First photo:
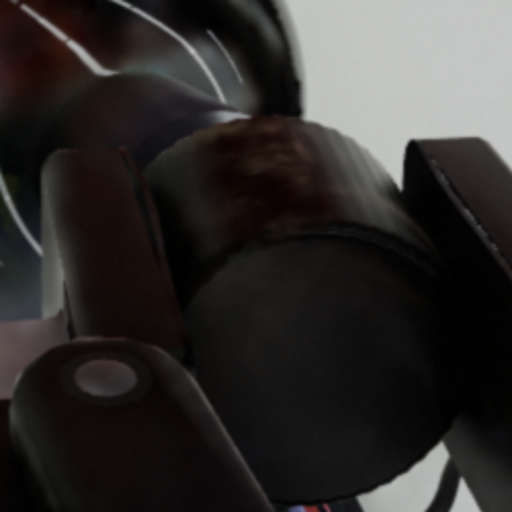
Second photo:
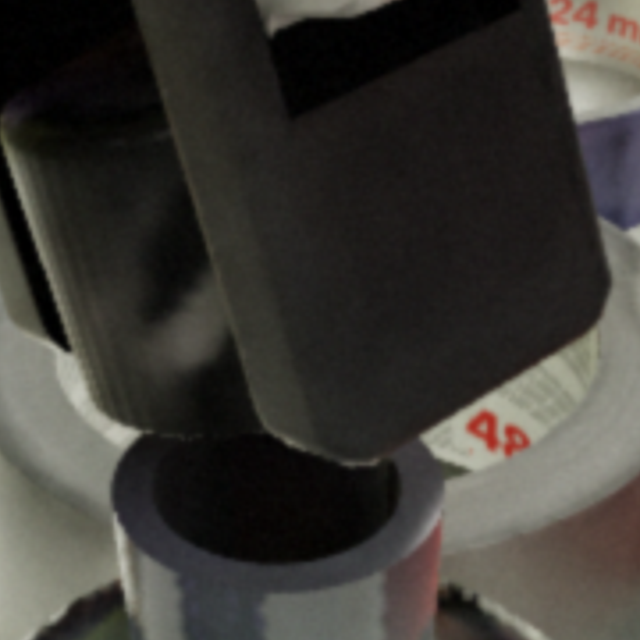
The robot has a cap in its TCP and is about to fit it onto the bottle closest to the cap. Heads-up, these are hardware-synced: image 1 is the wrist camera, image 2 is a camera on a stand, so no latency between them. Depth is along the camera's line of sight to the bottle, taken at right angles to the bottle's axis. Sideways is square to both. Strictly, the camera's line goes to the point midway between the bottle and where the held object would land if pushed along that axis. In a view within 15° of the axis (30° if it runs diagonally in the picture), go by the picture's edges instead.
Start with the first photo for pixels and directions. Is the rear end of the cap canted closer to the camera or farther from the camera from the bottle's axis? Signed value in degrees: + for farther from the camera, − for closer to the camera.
-7

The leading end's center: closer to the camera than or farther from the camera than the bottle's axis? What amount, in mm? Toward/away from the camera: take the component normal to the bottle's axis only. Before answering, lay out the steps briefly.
The first photo: leading end at (256, 251), bottle at (205, 223)
The second photo: leading end at (283, 332), bottle at (274, 484)
Let g be the gap along the axis, d the offset away from the first photo's camera, and s the offset downward in the first photo
s ≈ -0.9 mm
In the first photo it looks 5.0 mm out along the axis: 0.54 g + 0.84 d = 5.0
In the second photo it looks 9.9 mm out along the axis: 0.79 g - 0.61 d + 0.06 s = 9.9
Solving: g = 11.5 mm, d = -1.4 mm
Answer: closer, 1.4 mm

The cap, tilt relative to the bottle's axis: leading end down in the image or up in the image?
up

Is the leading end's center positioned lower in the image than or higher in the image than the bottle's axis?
higher

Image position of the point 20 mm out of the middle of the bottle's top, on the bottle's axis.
(307, 303)

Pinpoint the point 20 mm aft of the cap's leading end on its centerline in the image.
(309, 373)

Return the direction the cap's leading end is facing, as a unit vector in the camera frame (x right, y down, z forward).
[-0.03, -0.35, 0.94]

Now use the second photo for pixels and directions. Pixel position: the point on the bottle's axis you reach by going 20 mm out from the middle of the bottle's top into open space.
(262, 232)

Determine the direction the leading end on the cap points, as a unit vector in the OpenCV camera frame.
[0.36, 0.87, 0.33]

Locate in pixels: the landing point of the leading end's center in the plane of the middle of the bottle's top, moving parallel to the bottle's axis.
(288, 471)

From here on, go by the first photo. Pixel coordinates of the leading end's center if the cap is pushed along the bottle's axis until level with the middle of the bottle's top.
(200, 208)
